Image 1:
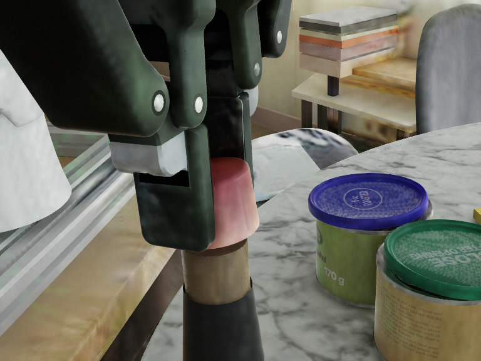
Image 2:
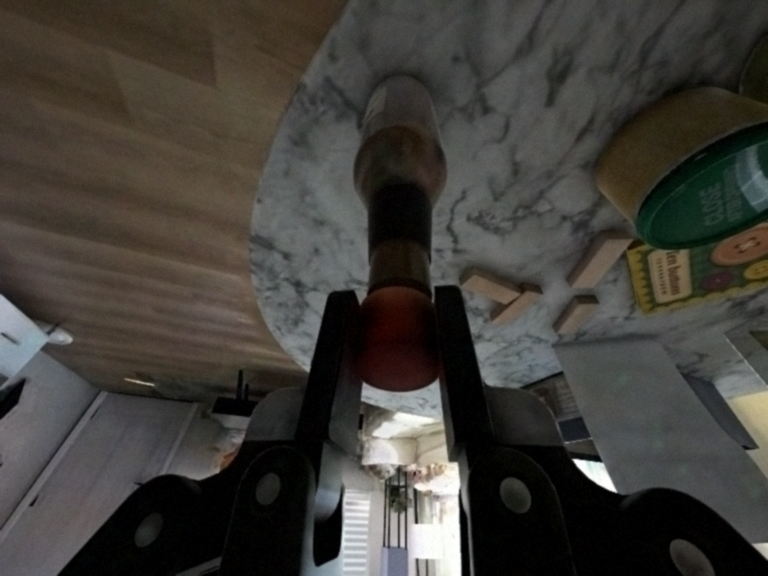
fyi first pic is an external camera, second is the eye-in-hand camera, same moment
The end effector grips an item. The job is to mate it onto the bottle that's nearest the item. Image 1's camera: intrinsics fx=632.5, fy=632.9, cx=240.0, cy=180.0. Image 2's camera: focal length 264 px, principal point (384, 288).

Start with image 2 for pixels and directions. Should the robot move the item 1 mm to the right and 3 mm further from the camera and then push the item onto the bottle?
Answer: Not yet. That move goes the wrong way. Swing the item's tail end 9.0° further from the camera, pivoting on its leading end. Move the item 1 mm to the right and 3 mm nearer to the camera. Then slide it straight on.
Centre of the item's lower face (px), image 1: (220, 229)
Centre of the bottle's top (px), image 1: (213, 238)
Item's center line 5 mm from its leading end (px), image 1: (216, 215)
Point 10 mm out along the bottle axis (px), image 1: (211, 210)
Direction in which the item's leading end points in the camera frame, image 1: [0.20, 0.92, 0.35]
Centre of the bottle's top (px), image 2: (399, 299)
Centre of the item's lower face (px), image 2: (397, 315)
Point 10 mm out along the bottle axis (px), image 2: (399, 326)
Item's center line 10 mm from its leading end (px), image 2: (396, 341)
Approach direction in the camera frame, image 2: [0.04, -0.76, 0.65]
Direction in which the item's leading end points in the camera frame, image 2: [0.07, -0.65, 0.76]
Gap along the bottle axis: 4 mm
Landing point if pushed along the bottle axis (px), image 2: (397, 305)
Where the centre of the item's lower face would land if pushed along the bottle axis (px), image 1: (220, 241)
